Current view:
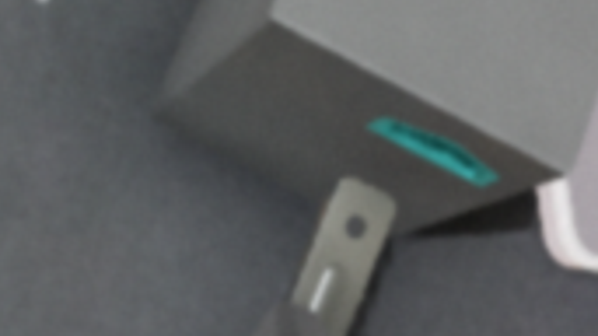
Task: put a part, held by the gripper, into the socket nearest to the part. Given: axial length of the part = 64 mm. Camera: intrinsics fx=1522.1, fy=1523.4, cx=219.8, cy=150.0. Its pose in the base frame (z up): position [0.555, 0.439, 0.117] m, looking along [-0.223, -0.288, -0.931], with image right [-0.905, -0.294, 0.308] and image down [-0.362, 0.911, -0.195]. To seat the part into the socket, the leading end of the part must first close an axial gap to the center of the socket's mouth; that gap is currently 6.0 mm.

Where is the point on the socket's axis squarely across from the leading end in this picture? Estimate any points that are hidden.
(416, 205)
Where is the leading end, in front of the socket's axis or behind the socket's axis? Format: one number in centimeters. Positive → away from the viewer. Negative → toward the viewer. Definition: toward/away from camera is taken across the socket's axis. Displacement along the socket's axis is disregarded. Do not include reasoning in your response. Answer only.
0.0
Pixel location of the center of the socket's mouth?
(437, 150)
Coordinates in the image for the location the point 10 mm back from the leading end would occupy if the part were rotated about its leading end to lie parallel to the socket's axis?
(331, 281)
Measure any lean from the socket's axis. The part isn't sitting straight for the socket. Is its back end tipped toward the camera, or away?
Away
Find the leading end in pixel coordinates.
(369, 186)
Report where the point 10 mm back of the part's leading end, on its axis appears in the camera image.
(329, 283)
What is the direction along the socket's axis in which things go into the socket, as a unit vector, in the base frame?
[-0.09, -1.00, 0.00]
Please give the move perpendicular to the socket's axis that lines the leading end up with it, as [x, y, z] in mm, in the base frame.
[-4.6, 0.4, 1.3]
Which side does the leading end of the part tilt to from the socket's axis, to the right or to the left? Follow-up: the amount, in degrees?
1 degree right
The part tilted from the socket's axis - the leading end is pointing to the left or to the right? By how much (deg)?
1 degree right
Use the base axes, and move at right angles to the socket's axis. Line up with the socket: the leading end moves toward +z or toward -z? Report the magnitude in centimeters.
0.1 cm +z
